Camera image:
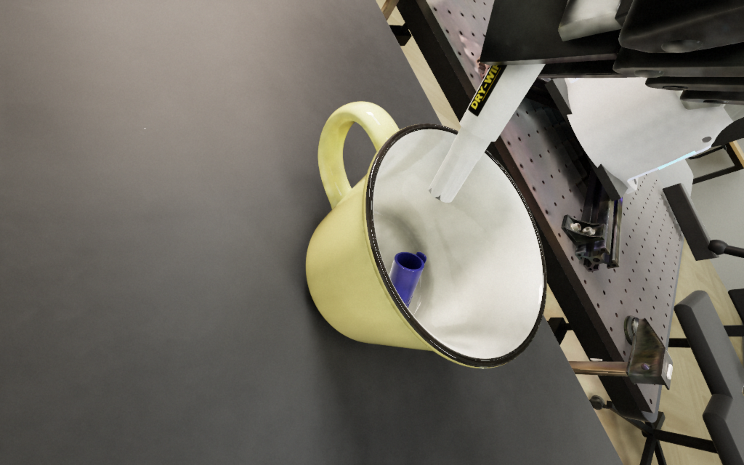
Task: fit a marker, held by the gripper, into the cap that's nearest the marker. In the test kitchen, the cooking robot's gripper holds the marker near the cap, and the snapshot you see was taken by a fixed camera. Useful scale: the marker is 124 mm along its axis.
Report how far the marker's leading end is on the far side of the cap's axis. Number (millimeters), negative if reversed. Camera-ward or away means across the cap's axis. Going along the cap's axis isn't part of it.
2
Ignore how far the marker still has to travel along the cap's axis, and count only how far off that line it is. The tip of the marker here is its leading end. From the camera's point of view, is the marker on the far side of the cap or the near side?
The far side
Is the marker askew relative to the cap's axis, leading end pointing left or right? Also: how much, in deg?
left, 10°
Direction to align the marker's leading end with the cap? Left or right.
left
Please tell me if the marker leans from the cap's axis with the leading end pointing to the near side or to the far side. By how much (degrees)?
far side, 6°
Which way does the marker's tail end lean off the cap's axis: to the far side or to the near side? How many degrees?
near side, 6°
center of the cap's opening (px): (409, 260)
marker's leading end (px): (440, 194)
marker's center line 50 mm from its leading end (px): (511, 75)
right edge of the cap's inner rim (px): (421, 265)
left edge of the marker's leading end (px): (428, 188)
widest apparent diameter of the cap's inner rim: 26 px
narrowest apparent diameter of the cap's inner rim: 15 px
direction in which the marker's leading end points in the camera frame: [-0.32, 0.71, 0.62]
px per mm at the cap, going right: 2.0
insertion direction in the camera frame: [-0.19, 0.83, 0.52]
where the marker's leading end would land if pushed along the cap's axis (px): (416, 260)
